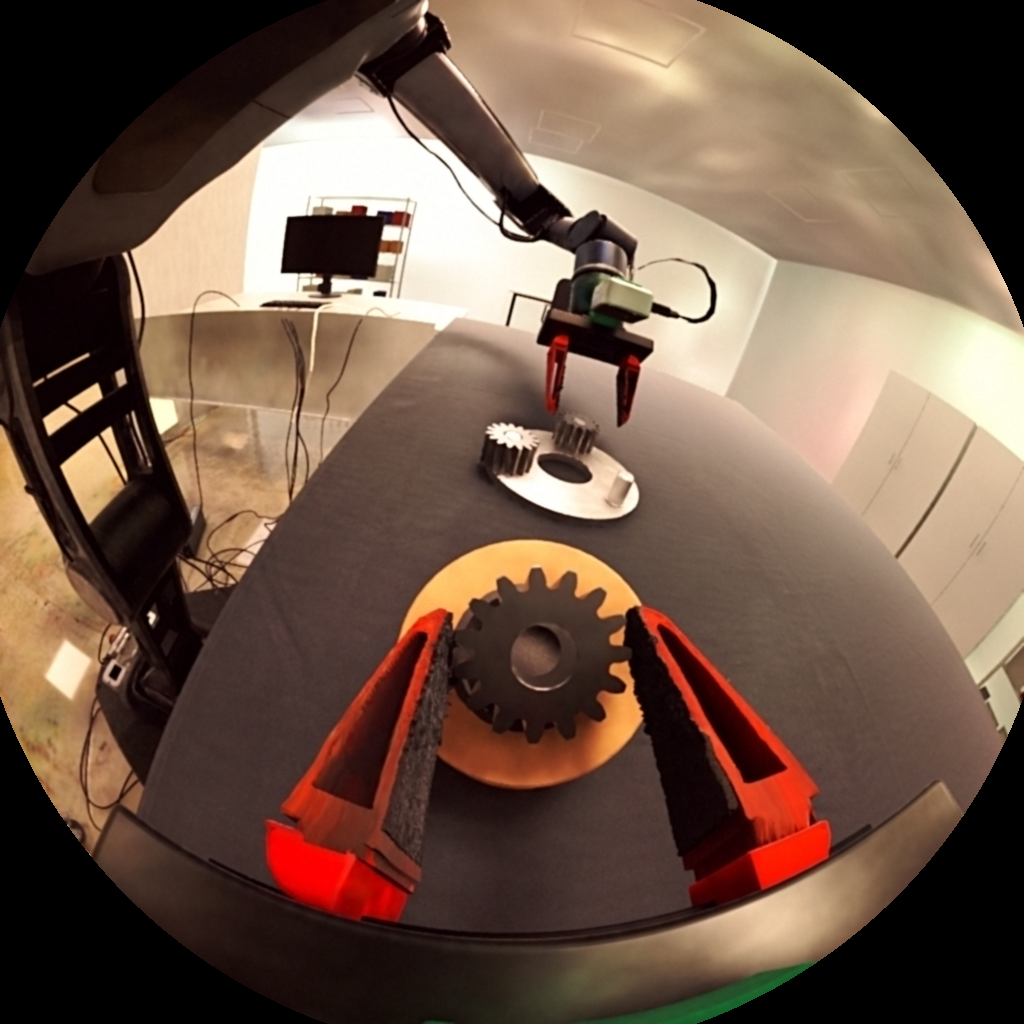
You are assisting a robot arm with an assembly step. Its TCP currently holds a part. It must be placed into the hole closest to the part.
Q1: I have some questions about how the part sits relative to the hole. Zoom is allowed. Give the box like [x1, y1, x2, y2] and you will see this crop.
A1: [410, 530, 650, 770]
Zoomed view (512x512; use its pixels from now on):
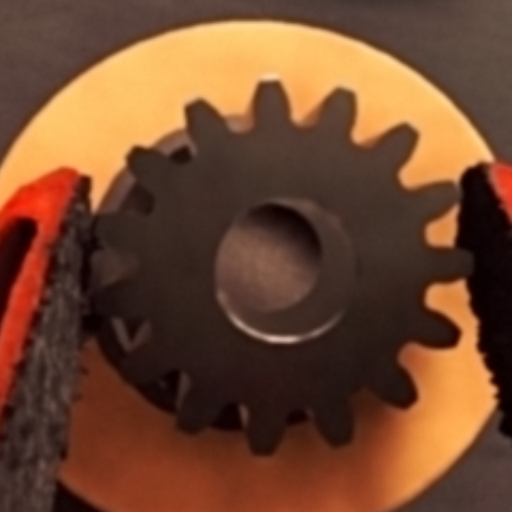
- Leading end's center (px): (267, 256)
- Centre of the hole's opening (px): (246, 264)
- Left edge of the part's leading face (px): (111, 258)
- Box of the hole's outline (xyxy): [102, 132, 392, 407]
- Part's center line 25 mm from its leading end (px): (286, 269)
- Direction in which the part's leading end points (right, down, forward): [-0.02, 0.31, 0.95]
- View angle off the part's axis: 6°
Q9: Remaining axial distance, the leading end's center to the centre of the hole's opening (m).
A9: Unclear when looking along the axis: about 0.0050 to 0.0180 m. A side view would help.
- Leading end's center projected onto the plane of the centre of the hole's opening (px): (266, 270)
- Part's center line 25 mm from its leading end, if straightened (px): (268, 199)
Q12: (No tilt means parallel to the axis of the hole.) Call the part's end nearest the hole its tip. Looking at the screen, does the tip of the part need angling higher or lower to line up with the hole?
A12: Lower
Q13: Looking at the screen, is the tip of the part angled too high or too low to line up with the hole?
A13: Too high
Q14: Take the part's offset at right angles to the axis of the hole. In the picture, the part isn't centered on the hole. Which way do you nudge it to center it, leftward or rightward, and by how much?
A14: Leftward, 2.9 mm
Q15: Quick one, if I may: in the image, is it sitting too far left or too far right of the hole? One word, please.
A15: right
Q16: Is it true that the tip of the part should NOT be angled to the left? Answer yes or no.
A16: yes
